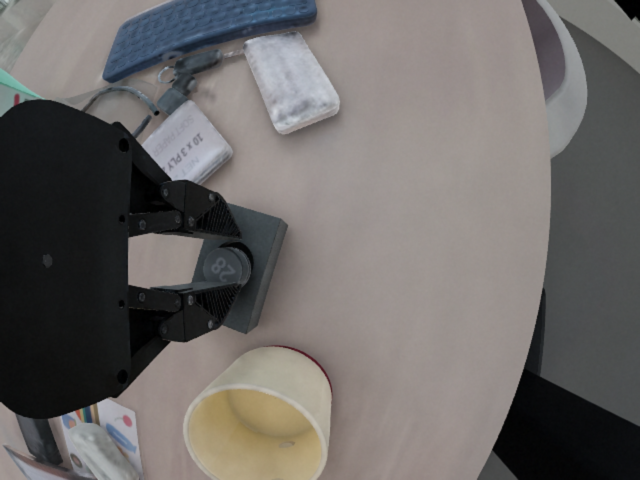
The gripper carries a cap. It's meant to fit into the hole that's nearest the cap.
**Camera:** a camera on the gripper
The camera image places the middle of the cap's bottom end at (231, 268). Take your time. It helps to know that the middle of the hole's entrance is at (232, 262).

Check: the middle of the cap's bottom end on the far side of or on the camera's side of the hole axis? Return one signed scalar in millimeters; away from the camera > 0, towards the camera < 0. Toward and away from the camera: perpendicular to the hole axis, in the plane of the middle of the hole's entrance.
0
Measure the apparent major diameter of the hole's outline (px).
44
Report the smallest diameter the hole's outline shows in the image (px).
41
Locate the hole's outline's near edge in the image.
(253, 263)
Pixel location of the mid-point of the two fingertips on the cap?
(226, 268)
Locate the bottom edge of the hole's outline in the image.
(232, 284)
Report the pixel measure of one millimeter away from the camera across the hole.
1.3
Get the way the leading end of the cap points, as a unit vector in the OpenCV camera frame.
[0.06, 0.06, 1.00]
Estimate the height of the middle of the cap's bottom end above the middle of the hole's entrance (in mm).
4
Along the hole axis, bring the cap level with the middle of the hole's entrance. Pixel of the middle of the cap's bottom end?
(232, 268)
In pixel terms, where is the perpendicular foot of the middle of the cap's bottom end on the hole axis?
(230, 262)
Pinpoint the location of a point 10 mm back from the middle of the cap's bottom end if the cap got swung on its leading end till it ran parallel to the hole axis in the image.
(226, 268)
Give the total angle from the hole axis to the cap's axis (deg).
2
